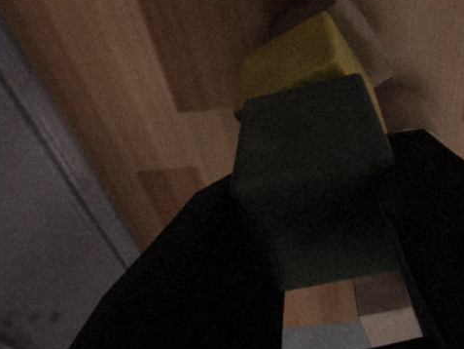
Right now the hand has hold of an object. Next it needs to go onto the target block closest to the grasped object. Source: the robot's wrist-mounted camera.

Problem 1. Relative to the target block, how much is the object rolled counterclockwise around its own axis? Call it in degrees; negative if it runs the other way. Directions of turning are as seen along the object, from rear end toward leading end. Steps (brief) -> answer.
Across its leading end, its midline runs from [259, 148] to [371, 124]
Matched to the target block, that would run from [267, 162] to [365, 109]
So it's rolled about 19° clockwise
So: -19

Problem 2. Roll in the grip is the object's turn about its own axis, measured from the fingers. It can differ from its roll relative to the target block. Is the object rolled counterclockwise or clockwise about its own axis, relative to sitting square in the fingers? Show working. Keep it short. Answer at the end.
Across its leading end, its midline runs from [259, 148] to [371, 124]
Square in the fingers, that would run from [261, 153] to [370, 120]
So it's rolled about 6° clockwise
So: Clockwise

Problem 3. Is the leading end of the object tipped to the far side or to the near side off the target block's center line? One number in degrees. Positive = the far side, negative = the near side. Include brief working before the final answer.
If it were straight, the object would be seen about 40° from end-on
It's seen about 35° from end-on
Its rear end leans 40 - 35 = 5° to the near side, so its leading end points to the far side
So: +5

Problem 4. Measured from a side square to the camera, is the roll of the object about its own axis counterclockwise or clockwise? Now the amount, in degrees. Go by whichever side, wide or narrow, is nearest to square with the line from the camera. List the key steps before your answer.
Across its leading end, its midline runs from [259, 148] to [371, 124]
Square to the camera, that would run from [257, 143] to [371, 130]
So it's rolled about 7° counterclockwise
So: 7 degrees counterclockwise
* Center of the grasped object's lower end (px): [314, 137]
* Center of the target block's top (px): [313, 129]
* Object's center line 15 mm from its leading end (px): [319, 180]
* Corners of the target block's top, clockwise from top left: [230, 116], [336, 57], [392, 142], [296, 186]
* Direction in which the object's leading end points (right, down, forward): [-0.04, -0.50, 0.86]
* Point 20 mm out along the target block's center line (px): [319, 194]
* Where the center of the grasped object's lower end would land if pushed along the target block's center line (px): [313, 129]
